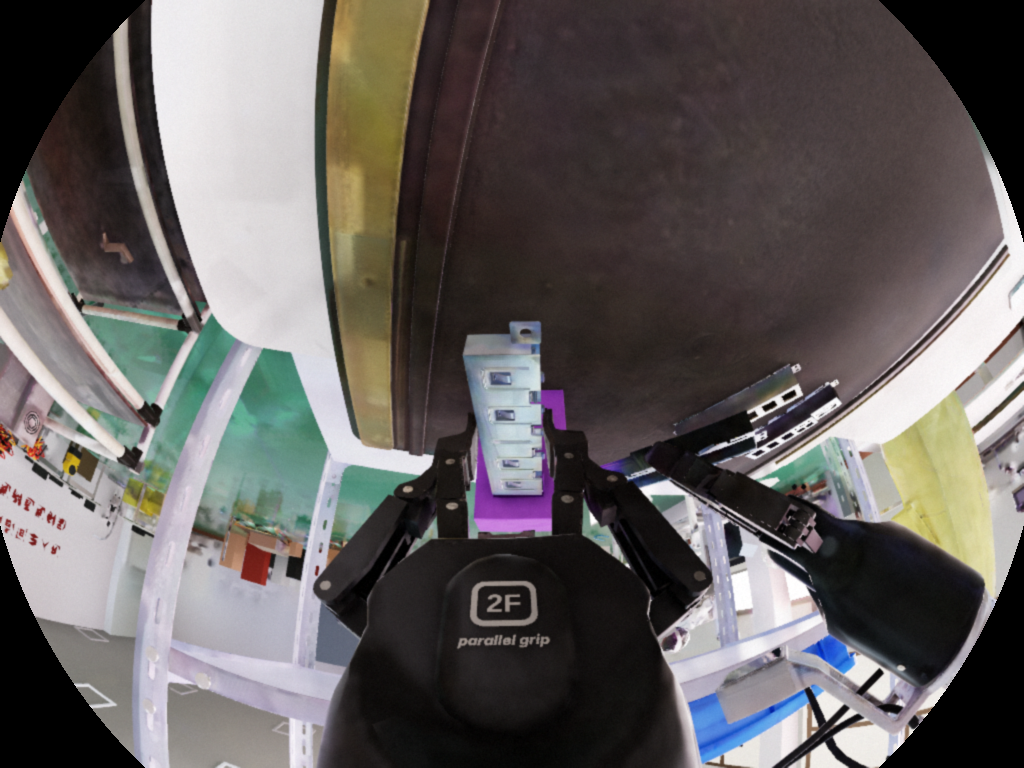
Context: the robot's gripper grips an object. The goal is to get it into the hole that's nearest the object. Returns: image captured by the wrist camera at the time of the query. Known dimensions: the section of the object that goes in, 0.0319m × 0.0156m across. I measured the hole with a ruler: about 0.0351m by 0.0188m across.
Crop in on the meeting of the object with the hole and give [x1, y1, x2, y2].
[380, 350, 580, 550]
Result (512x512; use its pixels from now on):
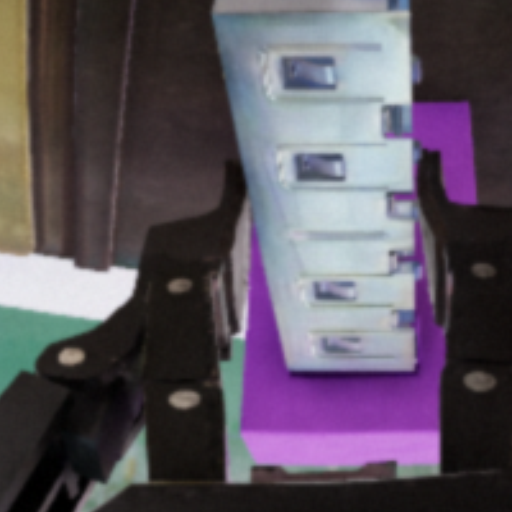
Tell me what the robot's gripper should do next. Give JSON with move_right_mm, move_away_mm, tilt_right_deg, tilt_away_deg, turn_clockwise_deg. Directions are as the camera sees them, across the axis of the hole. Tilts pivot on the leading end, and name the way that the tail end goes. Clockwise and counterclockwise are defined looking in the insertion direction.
{"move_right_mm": 0.0, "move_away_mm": 3.5, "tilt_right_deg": -1, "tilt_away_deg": -11, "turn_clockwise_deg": -1}
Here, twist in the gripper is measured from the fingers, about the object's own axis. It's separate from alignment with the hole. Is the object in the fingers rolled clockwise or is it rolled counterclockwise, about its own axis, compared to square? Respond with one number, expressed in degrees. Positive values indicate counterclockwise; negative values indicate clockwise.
-3
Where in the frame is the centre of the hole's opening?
(352, 344)
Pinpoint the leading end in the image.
(352, 348)
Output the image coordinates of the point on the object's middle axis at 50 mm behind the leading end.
(343, 223)
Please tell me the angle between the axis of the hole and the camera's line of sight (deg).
21°
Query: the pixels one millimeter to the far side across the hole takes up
3.6
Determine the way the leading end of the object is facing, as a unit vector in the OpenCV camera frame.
[0.05, 0.74, 0.68]
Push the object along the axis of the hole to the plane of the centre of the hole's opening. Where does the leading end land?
(353, 356)
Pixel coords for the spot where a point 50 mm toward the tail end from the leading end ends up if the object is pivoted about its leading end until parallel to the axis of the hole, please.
(343, 261)
